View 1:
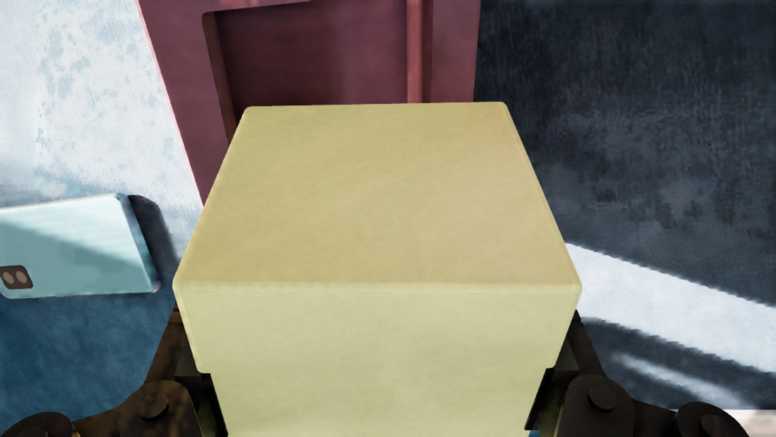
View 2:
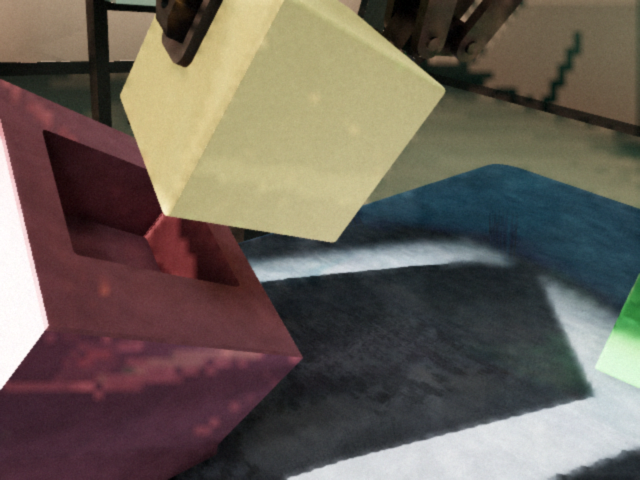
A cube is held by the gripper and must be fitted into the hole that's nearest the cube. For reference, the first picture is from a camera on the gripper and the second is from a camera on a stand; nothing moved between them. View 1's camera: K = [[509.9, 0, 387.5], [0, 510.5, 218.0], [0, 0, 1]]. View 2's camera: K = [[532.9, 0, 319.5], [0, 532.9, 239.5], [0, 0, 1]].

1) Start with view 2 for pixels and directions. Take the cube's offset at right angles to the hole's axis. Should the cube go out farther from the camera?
Yes
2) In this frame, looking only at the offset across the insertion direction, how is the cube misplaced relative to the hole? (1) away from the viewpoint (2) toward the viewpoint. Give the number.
2
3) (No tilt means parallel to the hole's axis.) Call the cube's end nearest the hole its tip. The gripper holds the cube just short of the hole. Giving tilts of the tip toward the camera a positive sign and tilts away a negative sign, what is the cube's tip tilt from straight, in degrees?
-6°
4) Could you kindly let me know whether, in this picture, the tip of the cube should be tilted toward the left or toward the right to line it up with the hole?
The tip should be tilted toward the left.
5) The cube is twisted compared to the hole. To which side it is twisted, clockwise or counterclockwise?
Clockwise
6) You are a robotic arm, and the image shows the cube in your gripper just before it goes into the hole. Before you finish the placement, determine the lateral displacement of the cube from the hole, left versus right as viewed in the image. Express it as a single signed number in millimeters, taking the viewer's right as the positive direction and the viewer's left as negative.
+16.3 mm
